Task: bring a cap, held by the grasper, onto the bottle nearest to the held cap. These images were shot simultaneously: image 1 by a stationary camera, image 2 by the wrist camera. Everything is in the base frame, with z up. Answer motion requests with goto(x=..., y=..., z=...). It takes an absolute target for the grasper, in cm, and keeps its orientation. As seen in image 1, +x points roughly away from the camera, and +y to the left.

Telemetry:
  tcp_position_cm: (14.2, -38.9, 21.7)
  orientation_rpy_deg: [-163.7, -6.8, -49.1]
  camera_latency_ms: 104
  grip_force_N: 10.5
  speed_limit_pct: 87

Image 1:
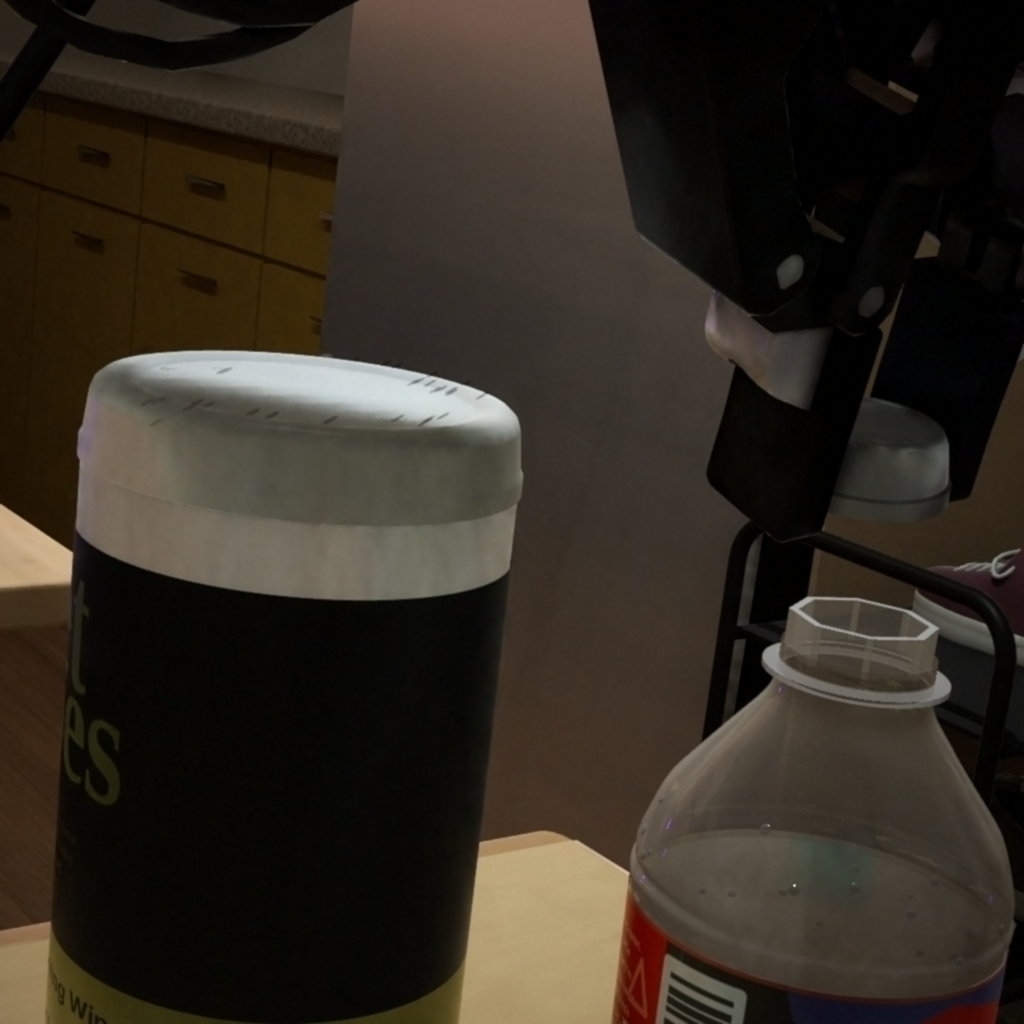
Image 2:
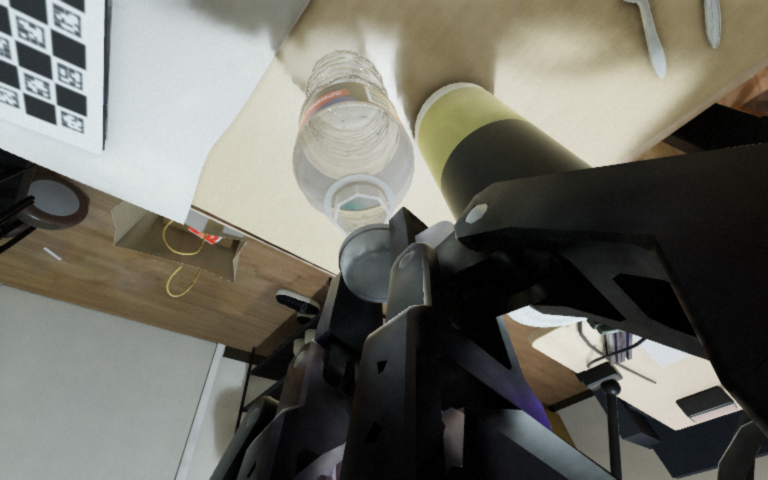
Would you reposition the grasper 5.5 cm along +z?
goto(x=14.2, y=-38.9, z=27.2)
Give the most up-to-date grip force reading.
10.5 N
